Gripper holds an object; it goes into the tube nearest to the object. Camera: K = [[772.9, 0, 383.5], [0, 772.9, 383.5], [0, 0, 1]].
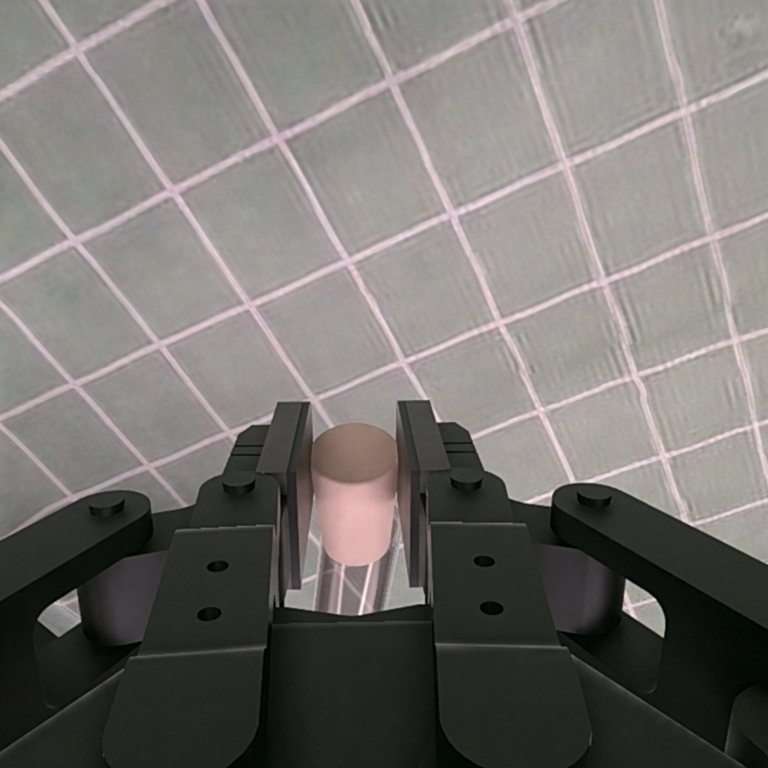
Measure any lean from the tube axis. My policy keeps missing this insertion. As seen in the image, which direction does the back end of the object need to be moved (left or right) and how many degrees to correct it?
Right, 7 degrees
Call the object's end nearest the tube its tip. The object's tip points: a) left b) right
b
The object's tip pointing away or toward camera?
away
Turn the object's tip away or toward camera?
toward
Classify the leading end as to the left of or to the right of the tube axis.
left
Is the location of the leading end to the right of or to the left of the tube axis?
left
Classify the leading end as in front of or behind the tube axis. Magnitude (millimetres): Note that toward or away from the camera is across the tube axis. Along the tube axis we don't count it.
in front, 8 mm
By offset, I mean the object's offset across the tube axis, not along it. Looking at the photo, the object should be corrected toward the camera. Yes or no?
No
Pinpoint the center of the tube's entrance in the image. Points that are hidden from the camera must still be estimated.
(363, 518)
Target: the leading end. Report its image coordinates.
(356, 540)
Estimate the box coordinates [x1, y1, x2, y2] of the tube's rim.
[327, 492, 399, 546]
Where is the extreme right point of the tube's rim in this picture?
(399, 524)
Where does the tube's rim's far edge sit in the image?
(367, 492)
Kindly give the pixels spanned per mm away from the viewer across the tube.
3.1
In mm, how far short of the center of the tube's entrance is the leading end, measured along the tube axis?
1 mm
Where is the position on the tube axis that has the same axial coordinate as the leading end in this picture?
(364, 515)
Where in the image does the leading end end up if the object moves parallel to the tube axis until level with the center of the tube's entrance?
(355, 543)
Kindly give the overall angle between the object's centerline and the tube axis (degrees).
7 degrees
